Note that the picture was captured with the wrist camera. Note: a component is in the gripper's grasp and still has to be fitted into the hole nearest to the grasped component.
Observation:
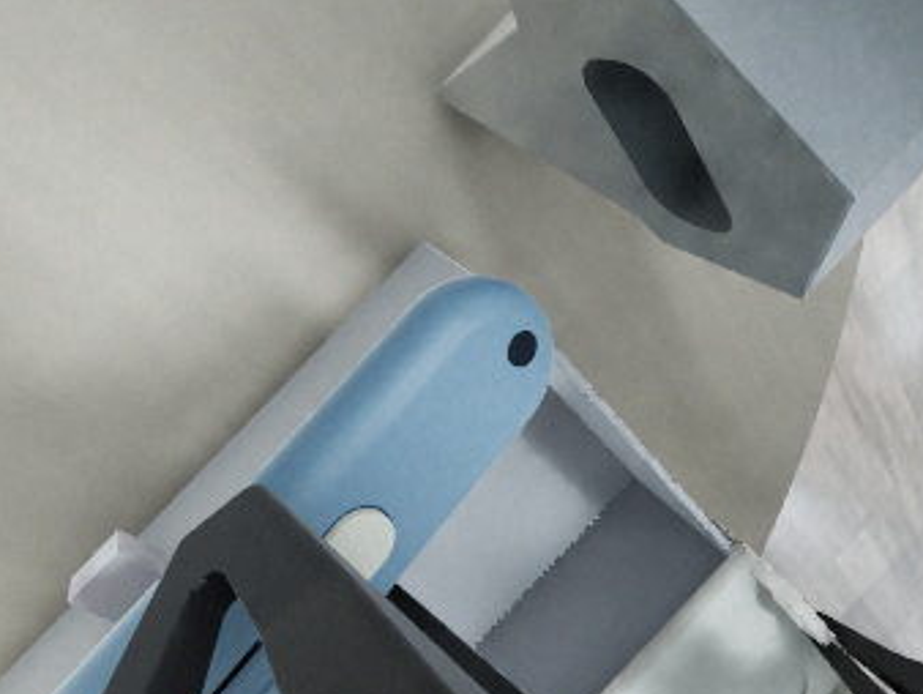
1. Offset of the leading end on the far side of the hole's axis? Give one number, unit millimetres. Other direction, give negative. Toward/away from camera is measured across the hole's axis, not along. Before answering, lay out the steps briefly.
Leading end at (528, 300), hole at (658, 152)
Gap along the axis ≈ 29.7 mm
Pushed straight in, it lands at (644, 177)
Its miss has a component of 27.7 px away from the camera
Scale that way ≈ 2.37 px/mm
Offset = 27.7 / 2.37 = 11.7 mm
=> 11.7

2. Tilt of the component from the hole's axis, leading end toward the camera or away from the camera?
Away

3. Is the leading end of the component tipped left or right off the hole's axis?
Left

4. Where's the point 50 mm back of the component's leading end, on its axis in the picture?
(333, 525)

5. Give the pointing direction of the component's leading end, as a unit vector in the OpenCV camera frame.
[0.64, -0.74, 0.22]

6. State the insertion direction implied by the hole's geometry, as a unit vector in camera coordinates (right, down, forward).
[0.69, -0.73, -0.01]

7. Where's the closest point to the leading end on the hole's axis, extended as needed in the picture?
(529, 289)
